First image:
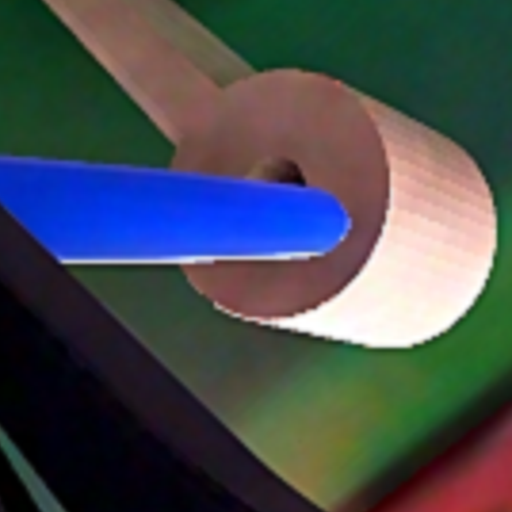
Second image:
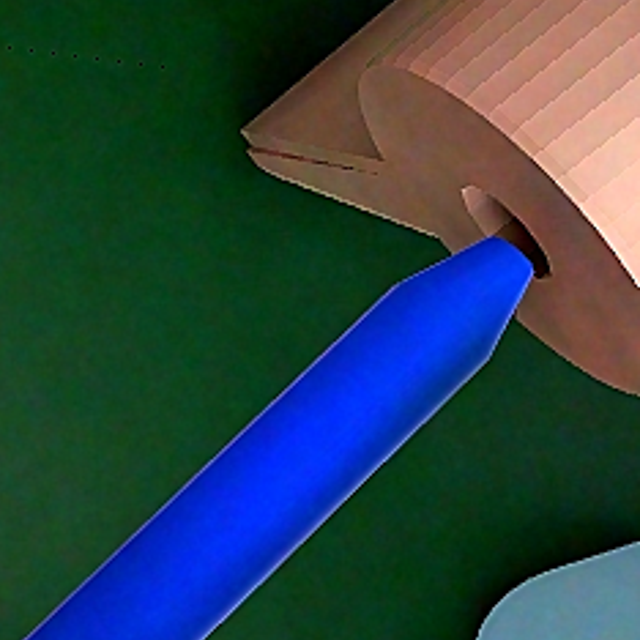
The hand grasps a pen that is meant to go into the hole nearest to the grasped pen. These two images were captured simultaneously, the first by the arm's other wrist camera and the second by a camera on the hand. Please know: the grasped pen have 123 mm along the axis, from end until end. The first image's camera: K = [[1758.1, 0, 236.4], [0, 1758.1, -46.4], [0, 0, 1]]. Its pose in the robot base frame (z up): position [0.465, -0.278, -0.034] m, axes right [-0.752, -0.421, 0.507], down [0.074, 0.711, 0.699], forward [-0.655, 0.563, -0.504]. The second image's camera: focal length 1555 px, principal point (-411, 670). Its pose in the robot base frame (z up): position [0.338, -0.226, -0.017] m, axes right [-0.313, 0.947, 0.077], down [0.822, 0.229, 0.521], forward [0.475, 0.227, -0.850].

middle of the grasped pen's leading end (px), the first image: (336, 222)
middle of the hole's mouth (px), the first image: (273, 192)
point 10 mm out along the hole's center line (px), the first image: (229, 176)
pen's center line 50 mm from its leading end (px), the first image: (46, 211)
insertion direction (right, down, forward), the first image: [0.46, 0.27, 0.84]
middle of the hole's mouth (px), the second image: (506, 232)
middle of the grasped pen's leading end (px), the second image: (510, 253)
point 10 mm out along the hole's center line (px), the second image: (362, 343)
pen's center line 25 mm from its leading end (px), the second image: (176, 577)
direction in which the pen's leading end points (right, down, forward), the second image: [0.64, -0.71, -0.28]
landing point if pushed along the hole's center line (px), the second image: (557, 217)
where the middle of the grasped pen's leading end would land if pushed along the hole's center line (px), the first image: (347, 226)
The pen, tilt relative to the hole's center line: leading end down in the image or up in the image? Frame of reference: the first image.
up
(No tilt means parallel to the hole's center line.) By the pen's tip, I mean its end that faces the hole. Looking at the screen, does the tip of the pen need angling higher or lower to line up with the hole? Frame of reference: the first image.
Lower
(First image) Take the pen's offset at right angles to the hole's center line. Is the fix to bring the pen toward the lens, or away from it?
Away from the lens, 9.4 mm.
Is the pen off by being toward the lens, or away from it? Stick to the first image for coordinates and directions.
Toward the lens, 9.4 mm.
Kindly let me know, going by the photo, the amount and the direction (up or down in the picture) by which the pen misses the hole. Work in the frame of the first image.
Down, 0.8 mm
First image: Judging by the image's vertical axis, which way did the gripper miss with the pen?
Down
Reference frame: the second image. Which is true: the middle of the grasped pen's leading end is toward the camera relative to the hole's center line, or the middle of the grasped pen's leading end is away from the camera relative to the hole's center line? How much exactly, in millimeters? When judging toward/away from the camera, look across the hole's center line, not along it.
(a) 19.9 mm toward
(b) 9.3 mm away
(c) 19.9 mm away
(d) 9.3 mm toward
d
